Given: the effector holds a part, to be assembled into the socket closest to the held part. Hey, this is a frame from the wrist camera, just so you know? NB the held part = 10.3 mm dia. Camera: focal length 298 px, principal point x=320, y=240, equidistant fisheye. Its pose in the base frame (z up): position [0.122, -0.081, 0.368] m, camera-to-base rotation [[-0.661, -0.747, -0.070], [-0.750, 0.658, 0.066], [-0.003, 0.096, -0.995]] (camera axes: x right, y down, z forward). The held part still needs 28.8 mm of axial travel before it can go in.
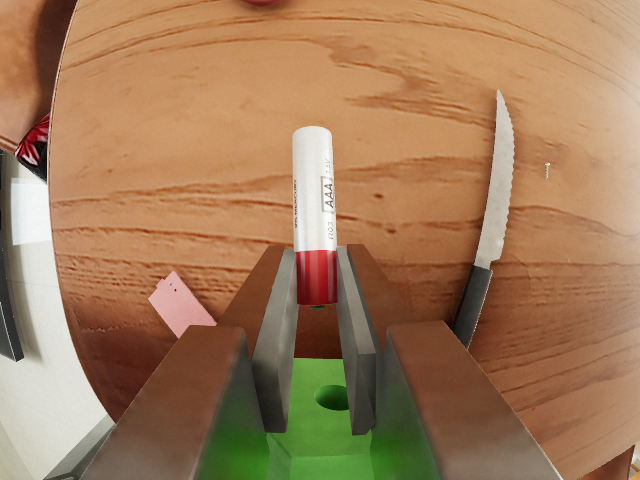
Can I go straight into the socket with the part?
No. Swing the part's rear end 8° right and 13° to the near side, pivoting on its leading end. Shift the part 0.8 cm right and 0.6 cm to the far side. Then slide it straight in.

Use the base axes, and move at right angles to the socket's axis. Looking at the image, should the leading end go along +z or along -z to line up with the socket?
-z

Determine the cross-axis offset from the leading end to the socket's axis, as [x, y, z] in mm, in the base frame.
[-6.0, -5.6, -5.1]

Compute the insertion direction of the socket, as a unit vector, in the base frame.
[-0.68, 0.73, 0.00]
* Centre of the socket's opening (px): x=336, y=397
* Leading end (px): x=317, y=308
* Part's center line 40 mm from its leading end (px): x=312, y=149
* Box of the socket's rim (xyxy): [313, 385, 359, 410]
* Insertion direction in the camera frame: [-0.10, 0.99, 0.10]
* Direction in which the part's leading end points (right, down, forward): [0.03, 0.99, -0.13]
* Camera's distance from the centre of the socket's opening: 9.0 cm
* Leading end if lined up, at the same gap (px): x=349, y=304
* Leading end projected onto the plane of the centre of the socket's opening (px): x=307, y=405
